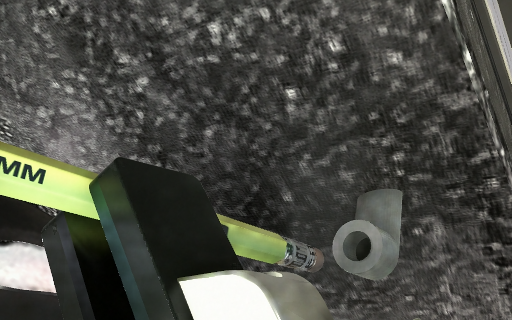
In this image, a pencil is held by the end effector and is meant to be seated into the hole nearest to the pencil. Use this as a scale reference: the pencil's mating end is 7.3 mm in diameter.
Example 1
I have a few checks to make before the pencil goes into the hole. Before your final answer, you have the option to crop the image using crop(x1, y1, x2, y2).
crop(240, 130, 430, 320)
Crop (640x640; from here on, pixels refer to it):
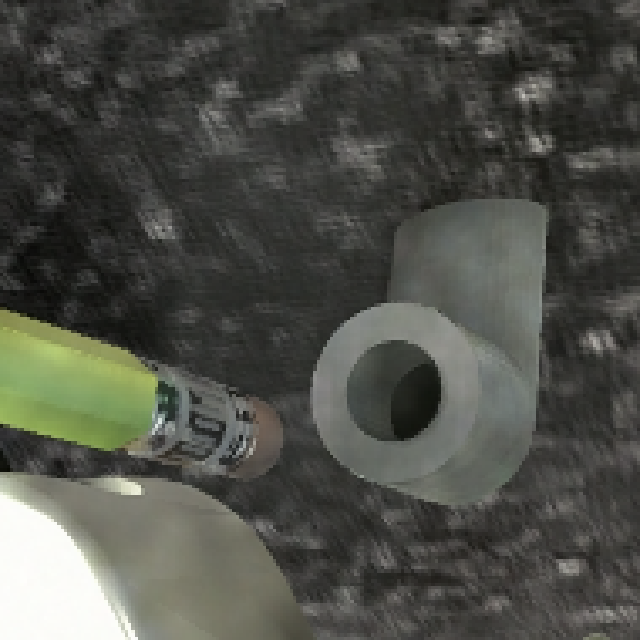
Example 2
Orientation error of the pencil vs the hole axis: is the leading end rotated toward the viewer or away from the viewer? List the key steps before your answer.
If it were straight, the pencil would be seen about 29° from end-on
It's seen about 32° from end-on
Its back end leans 32 - 29 = 3° away from the viewer, so its leading end points toward the viewer
Answer: Toward
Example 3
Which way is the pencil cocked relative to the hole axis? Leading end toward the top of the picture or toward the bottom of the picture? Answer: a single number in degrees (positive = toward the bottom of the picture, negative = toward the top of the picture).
-1
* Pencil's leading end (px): (250, 439)
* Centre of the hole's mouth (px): (393, 390)
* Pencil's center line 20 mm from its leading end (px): (113, 398)
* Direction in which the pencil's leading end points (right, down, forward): [0.60, 0.30, 0.74]
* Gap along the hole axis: 23.9 mm
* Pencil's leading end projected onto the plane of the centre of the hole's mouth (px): (368, 480)
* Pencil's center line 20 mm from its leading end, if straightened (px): (125, 396)
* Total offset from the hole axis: 8.7 mm
